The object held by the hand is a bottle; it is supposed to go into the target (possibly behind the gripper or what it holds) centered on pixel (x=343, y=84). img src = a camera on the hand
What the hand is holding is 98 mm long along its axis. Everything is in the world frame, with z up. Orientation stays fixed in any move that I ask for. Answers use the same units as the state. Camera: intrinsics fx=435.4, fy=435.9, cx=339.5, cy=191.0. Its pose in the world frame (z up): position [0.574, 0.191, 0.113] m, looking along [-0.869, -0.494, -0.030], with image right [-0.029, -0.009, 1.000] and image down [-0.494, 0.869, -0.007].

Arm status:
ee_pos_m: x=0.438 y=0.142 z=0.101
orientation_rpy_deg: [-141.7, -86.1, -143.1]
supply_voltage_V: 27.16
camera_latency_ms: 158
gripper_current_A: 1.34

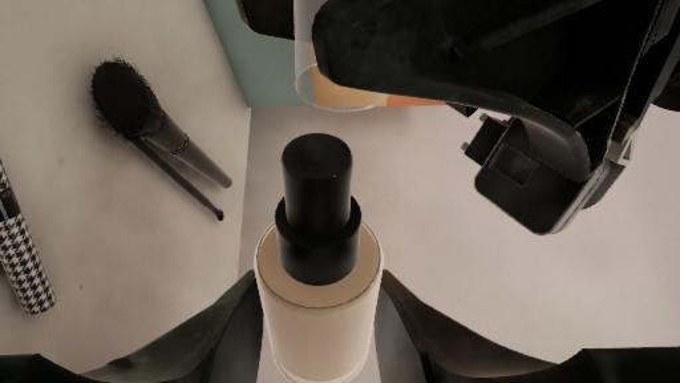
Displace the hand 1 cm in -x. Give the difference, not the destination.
x=-0.010 y=0.000 z=0.000

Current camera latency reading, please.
158 ms
